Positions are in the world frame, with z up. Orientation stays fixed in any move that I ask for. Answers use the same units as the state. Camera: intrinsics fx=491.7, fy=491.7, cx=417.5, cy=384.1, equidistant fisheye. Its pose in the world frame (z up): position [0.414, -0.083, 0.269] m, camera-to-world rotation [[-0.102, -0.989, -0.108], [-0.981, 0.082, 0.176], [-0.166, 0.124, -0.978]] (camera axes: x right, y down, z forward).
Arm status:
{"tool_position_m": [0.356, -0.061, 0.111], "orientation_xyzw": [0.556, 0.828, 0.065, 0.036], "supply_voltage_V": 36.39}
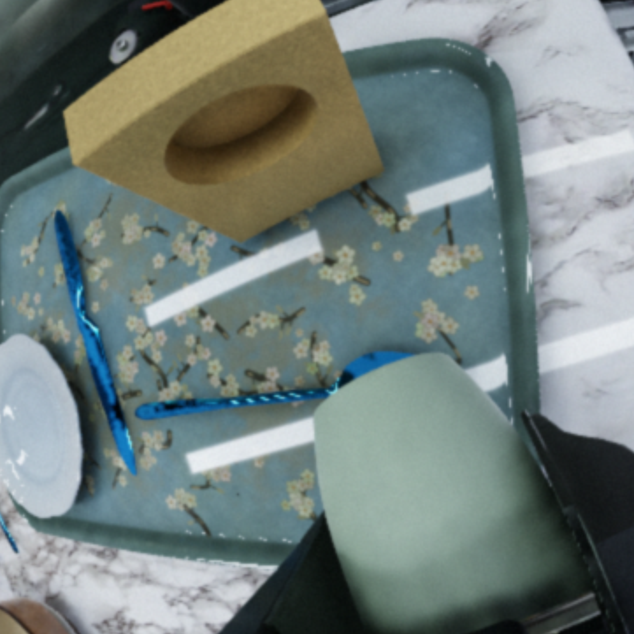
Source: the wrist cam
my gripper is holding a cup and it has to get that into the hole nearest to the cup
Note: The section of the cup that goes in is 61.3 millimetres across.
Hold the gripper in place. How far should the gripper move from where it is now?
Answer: [0.000, 0.000, 0.000]
